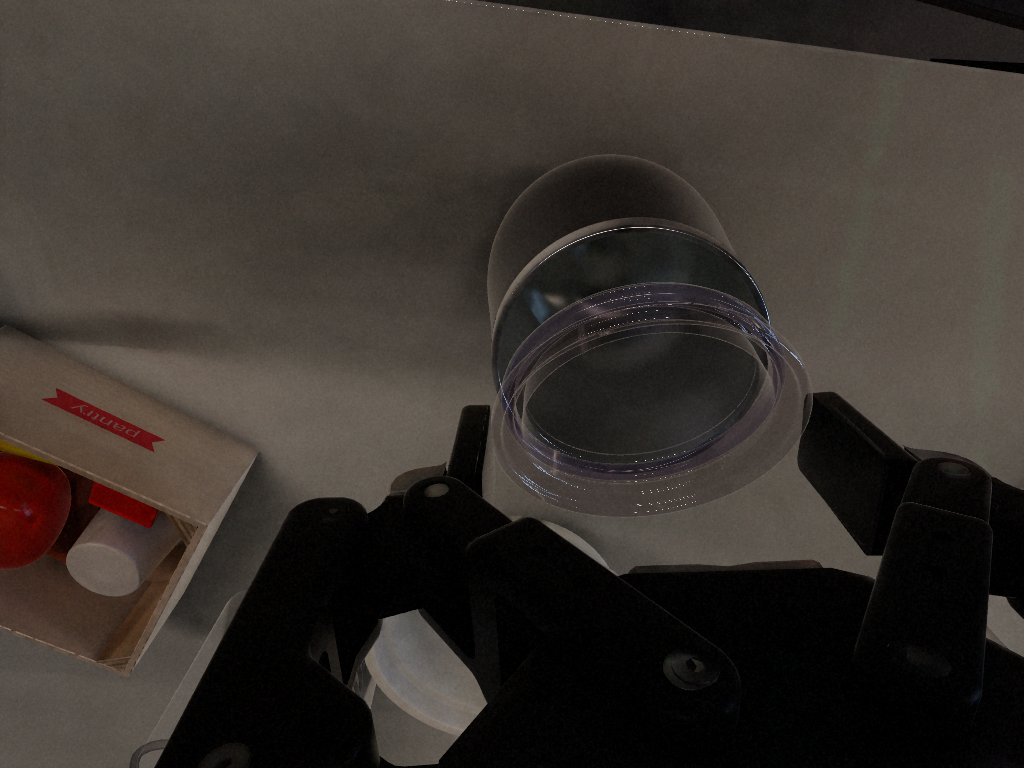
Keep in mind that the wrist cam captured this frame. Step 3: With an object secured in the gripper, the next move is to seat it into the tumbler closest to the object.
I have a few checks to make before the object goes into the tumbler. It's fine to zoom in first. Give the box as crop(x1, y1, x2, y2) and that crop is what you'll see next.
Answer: crop(330, 120, 890, 680)
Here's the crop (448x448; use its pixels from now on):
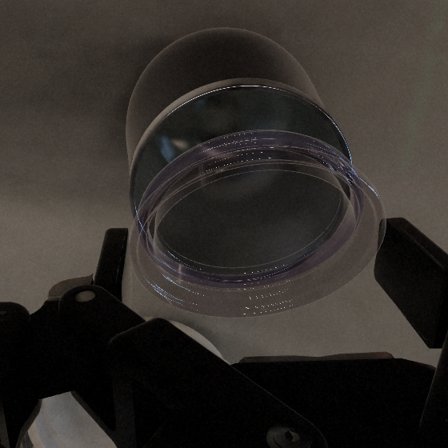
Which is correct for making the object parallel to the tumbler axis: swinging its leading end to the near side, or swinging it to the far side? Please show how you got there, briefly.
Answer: Leading end at [245, 211]
10 mm back along its center line: [250, 234]
If it were straight, that would be at [250, 227]
The difference has a component of 8.4 px to the far side
At about 2.68 px/mm, that's 8.4 / 2.68 = 3.1 mm
Its rear end leans asin(3.1 / 10) = 18° that way, so its leading end points to the near side
=> far side
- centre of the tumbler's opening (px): [239, 194]
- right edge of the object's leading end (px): [354, 186]
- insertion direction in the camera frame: [0.03, -0.48, 0.88]
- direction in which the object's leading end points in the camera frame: [-0.02, -0.73, 0.68]
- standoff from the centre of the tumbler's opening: 12.4 mm
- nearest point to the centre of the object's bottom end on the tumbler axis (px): [244, 211]
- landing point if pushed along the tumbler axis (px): [240, 194]
